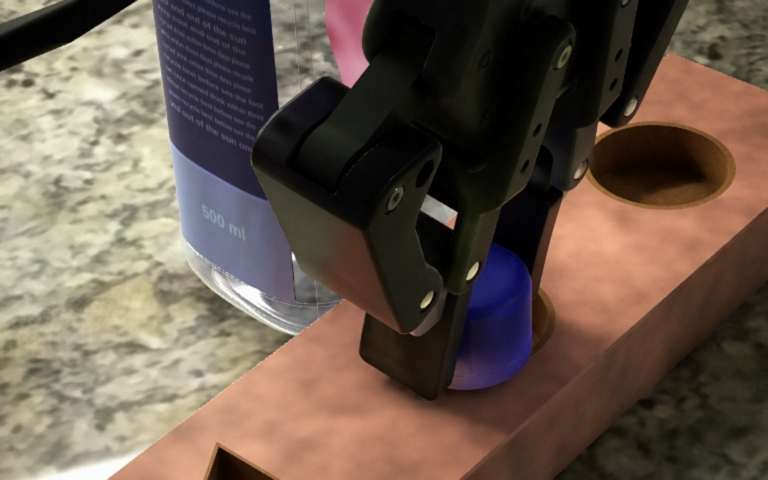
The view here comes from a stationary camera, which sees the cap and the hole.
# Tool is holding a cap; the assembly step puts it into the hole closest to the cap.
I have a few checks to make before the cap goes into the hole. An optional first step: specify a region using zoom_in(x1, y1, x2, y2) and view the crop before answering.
zoom_in(260, 140, 600, 480)
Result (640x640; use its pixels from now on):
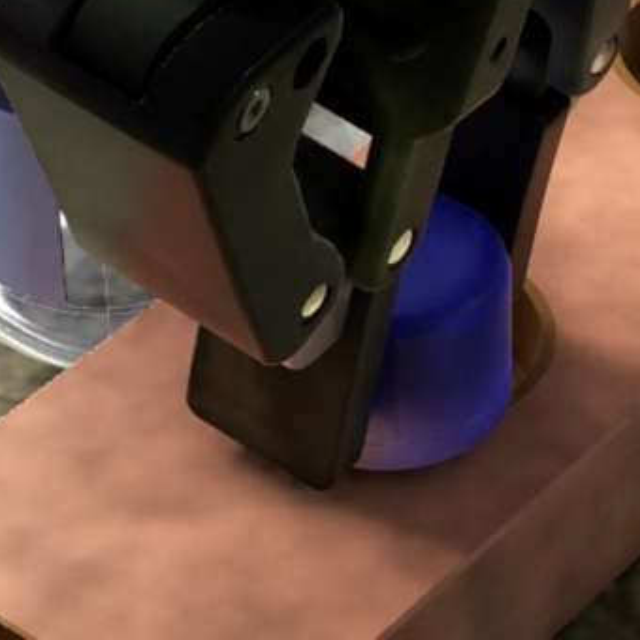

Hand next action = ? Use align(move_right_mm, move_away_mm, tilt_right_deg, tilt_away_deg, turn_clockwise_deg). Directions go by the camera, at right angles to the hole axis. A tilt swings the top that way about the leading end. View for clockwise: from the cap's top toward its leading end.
align(1.4, 11.7, 1, 0, 0)
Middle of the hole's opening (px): (397, 331)
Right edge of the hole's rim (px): (542, 333)
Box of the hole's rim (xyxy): [254, 242, 542, 425]
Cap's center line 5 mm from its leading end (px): (385, 357)
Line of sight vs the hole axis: 50 deg
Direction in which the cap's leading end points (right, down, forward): [0.03, 0.80, 0.61]

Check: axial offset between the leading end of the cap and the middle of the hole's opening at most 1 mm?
Yes
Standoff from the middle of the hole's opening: 1 mm
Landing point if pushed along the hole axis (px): (385, 391)
